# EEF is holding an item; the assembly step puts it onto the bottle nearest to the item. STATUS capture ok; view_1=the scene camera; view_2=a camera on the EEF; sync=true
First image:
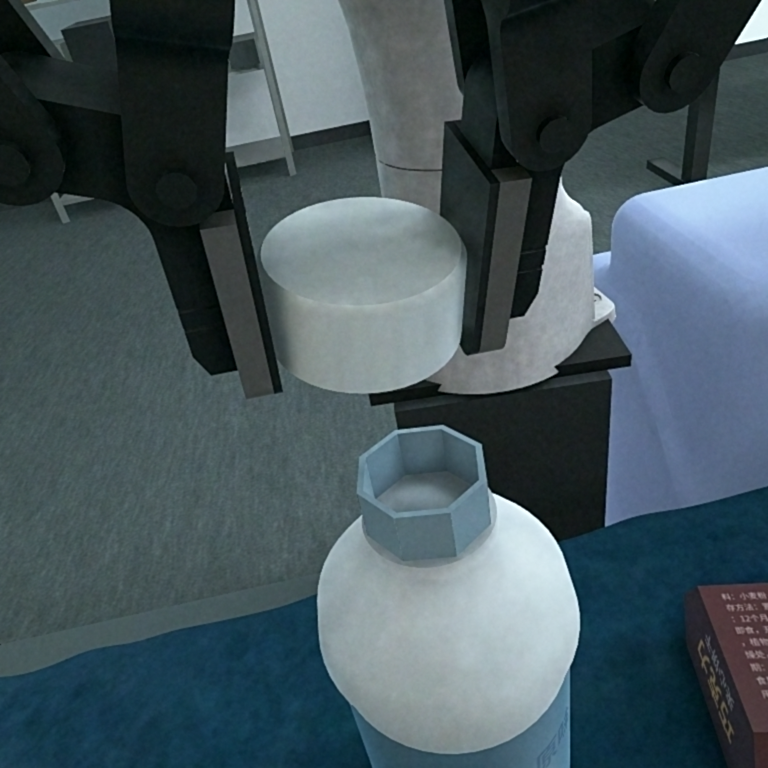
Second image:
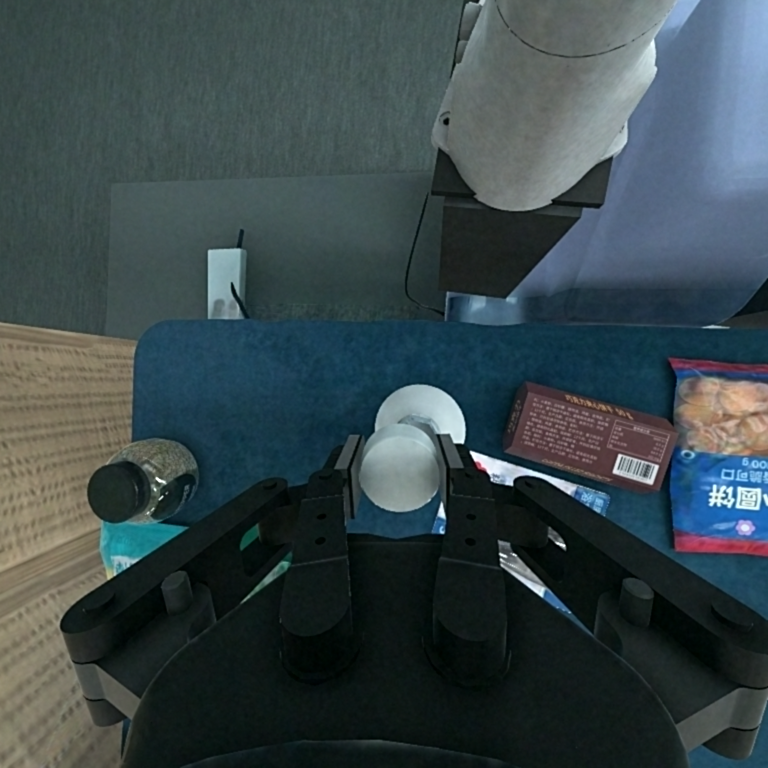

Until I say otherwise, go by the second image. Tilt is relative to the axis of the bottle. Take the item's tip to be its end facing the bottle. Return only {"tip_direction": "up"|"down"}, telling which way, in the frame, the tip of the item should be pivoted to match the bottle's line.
{"tip_direction": "down"}
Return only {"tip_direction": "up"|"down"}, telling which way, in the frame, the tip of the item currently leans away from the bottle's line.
{"tip_direction": "up"}
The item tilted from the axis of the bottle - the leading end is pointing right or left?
left
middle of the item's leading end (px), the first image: (365, 326)
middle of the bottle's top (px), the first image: (420, 468)
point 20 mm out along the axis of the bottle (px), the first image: (407, 397)
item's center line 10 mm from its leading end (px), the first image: (363, 282)
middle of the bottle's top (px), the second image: (415, 442)
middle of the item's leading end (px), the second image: (399, 459)
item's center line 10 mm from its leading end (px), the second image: (399, 468)
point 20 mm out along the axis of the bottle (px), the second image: (413, 450)
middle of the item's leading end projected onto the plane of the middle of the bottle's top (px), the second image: (406, 442)
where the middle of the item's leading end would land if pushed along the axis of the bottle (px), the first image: (396, 475)
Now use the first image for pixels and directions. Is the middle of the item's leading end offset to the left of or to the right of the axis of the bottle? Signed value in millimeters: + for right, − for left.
-5.5
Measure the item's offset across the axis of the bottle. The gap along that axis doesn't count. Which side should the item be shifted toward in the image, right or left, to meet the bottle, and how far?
Right, 5.5 mm
